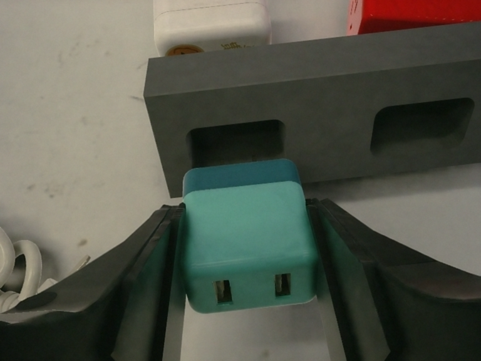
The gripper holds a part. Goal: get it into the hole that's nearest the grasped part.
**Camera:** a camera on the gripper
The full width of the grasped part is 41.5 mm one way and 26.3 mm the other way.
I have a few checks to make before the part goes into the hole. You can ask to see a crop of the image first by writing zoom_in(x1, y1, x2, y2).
zoom_in(70, 40, 360, 330)
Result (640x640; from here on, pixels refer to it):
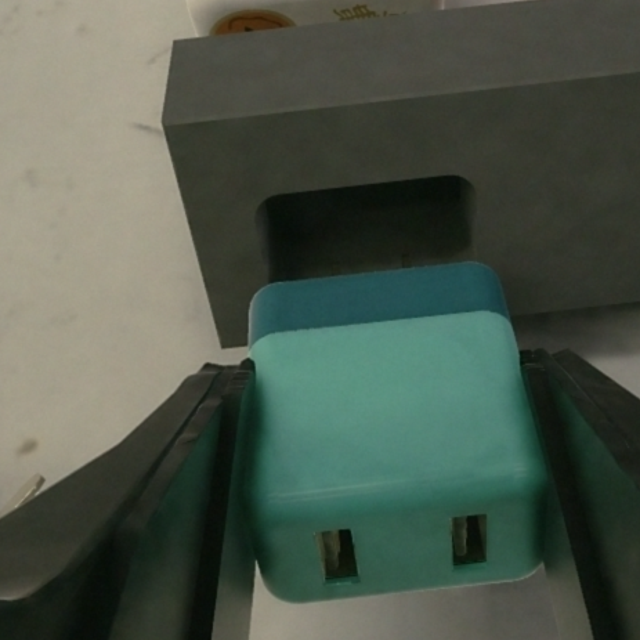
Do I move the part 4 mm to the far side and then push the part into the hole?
Yes. It's already straight, so go ahead.
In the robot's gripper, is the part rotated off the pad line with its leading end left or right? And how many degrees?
3 degrees left
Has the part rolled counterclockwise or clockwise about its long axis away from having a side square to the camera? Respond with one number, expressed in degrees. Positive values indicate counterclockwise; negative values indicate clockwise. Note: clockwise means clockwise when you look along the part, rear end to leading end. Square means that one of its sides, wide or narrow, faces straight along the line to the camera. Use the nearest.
0
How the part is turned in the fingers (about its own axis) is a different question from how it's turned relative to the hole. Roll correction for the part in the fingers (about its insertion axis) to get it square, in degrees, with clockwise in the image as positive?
2°
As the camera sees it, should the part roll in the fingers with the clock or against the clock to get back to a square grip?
with the clock
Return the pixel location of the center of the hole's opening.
x=369, y=241
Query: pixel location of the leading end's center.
x=371, y=265
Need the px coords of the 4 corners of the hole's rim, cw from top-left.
x=250, y=197, x=476, y=171, x=477, y=281, x=272, y=305
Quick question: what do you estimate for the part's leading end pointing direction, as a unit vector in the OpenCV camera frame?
[-0.07, -0.67, 0.74]
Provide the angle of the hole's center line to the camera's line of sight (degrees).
39
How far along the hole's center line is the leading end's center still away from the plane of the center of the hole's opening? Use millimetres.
12 mm
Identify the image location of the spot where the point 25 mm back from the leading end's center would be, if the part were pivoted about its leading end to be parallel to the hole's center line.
x=383, y=362
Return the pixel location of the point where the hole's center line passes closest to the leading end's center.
x=374, y=282
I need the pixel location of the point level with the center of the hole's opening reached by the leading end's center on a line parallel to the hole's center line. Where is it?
x=366, y=225
